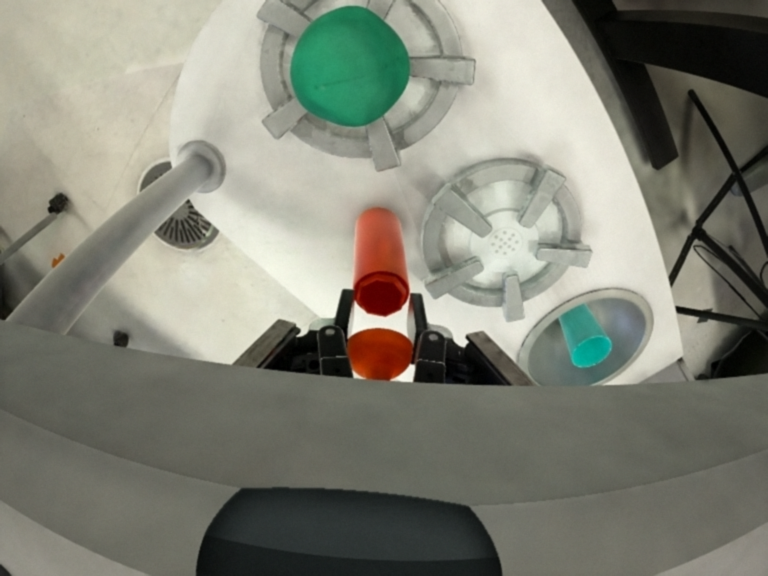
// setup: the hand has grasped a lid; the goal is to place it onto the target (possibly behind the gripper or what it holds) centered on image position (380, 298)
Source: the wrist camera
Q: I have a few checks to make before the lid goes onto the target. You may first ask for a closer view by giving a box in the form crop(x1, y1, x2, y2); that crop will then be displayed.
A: crop(290, 260, 460, 430)
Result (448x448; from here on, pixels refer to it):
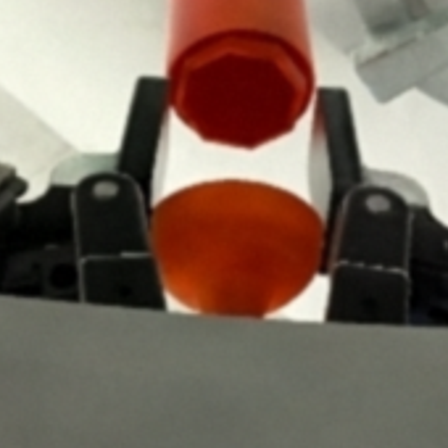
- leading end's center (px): (234, 238)
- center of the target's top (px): (239, 100)
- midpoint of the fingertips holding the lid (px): (239, 118)
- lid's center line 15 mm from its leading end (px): (231, 301)
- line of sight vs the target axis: 39°
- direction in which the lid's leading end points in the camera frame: [0.03, -0.66, 0.75]
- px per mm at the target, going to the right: 4.5
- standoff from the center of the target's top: 42 mm
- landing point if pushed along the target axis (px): (242, 101)
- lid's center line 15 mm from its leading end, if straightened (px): (230, 298)
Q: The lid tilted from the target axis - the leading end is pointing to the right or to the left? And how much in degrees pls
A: 0°
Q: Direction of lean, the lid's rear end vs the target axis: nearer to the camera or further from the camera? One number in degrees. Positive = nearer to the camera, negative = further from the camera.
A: -4
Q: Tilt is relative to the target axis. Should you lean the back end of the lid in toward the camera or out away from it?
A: toward
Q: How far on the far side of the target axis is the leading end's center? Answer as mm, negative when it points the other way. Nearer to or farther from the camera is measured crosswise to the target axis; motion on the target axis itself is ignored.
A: 0
